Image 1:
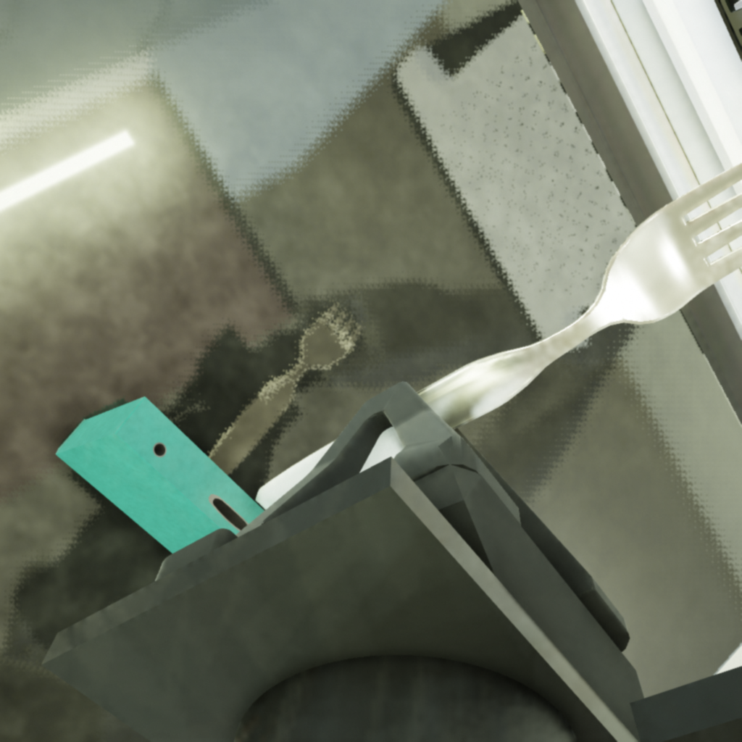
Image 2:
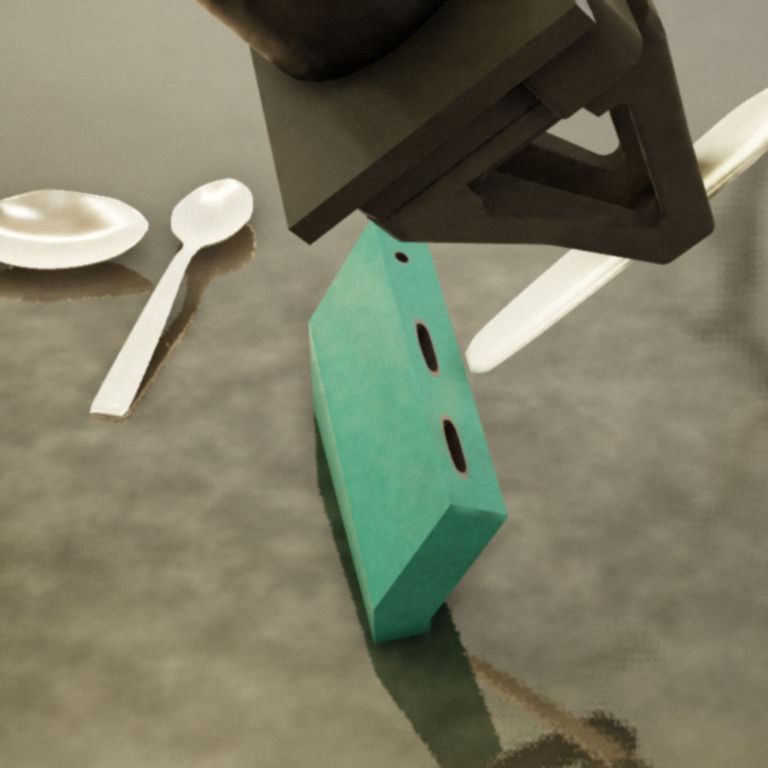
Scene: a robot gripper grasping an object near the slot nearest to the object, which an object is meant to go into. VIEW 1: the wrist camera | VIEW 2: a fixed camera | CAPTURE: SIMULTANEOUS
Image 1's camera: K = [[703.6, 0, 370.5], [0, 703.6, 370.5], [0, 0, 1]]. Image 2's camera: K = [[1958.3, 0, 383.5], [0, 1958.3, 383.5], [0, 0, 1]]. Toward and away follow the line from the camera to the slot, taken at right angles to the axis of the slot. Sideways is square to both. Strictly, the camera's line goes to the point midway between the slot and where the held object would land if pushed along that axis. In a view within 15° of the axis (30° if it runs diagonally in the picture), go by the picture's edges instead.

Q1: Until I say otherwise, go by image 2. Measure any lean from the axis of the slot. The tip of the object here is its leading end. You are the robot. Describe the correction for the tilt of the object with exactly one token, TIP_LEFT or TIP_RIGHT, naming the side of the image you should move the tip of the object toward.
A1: TIP_RIGHT

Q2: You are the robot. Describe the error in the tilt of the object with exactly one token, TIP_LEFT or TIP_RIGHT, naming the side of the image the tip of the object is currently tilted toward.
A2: TIP_LEFT

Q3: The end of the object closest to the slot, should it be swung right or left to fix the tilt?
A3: It should be swung right.

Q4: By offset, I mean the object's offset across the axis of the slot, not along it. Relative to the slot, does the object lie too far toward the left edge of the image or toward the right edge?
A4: It lies too far toward the right edge.

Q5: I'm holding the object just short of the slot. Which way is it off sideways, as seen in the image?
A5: Right.

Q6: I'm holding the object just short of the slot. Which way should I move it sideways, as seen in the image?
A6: Left.

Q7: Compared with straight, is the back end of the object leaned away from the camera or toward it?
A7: Away from the camera

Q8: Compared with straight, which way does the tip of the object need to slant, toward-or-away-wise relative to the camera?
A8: Away from the camera

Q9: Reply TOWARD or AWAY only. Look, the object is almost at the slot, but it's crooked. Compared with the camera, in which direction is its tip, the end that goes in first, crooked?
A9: TOWARD
